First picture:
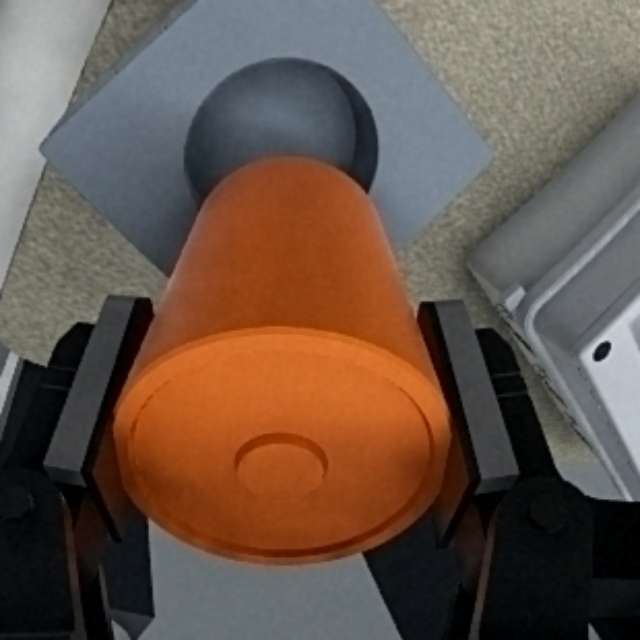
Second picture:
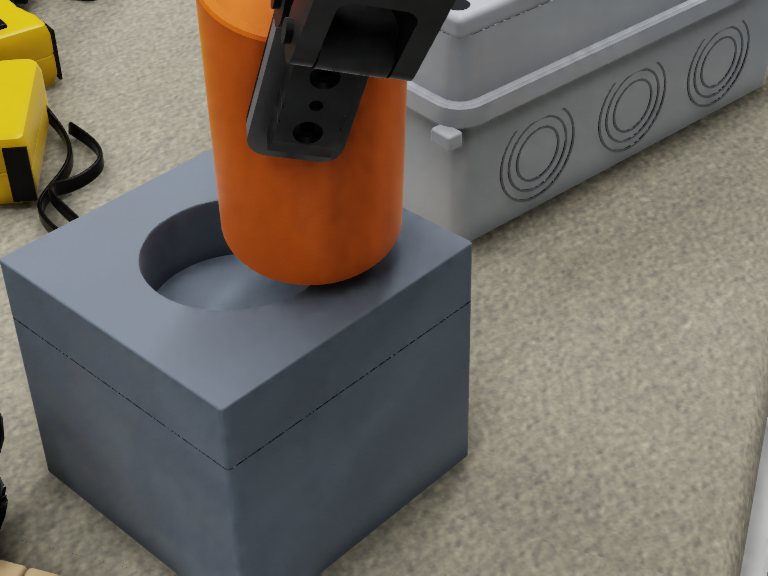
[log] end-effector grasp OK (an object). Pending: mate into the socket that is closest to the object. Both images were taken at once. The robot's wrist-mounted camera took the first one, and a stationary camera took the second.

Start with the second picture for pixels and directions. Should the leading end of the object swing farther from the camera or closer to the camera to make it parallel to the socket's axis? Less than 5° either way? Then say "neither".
closer
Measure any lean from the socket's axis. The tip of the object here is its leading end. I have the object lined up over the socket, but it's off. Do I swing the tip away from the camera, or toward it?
Toward the camera.
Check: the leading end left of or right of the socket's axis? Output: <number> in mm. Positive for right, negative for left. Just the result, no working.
21.0
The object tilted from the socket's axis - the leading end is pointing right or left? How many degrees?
1° left
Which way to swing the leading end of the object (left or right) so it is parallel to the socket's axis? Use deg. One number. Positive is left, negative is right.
-1
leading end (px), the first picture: (288, 246)
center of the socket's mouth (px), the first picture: (284, 157)
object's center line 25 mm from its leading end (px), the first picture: (286, 291)
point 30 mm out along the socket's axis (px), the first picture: (314, 191)
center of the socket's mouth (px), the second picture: (236, 250)
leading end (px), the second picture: (311, 217)
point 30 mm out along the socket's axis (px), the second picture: (226, 156)
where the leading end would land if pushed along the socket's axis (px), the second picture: (313, 247)
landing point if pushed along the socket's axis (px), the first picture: (280, 232)
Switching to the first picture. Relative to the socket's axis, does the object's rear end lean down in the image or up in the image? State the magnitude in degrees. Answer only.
1° down
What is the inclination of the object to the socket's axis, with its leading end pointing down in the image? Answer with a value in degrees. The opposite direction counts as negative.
-1
